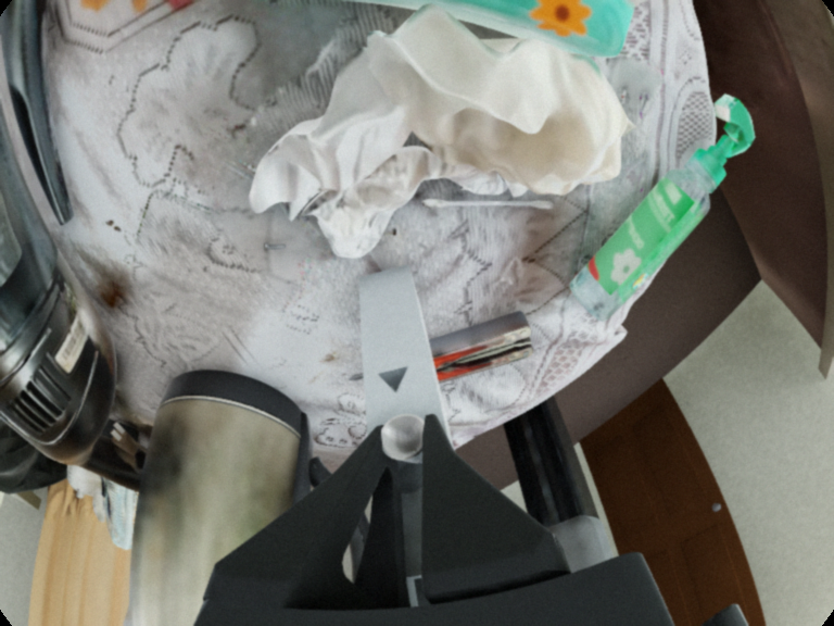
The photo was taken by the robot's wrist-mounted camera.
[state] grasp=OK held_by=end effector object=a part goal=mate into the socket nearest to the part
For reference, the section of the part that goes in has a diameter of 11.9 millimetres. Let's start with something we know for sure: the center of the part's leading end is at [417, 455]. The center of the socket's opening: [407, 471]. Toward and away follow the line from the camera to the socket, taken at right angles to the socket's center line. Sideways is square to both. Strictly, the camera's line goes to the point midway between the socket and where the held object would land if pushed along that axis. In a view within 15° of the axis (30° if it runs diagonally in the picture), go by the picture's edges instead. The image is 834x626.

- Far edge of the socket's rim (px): [396, 454]
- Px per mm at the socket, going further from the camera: 2.6
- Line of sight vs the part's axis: 23°
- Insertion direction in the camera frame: [0.21, 0.70, 0.68]
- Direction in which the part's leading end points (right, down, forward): [0.21, 0.67, 0.71]
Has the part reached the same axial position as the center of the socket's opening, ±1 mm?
Yes
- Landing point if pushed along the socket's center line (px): [417, 456]
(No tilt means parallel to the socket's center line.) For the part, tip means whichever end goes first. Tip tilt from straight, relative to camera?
2° away from the camera.
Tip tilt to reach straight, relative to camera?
2° toward the camera.
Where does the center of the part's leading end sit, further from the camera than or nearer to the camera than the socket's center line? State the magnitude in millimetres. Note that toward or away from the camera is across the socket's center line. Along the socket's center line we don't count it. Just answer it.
3.2 mm further
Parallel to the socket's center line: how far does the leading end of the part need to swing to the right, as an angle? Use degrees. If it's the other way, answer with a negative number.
-1
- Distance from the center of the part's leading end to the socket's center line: 6.8 mm
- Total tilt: 3°
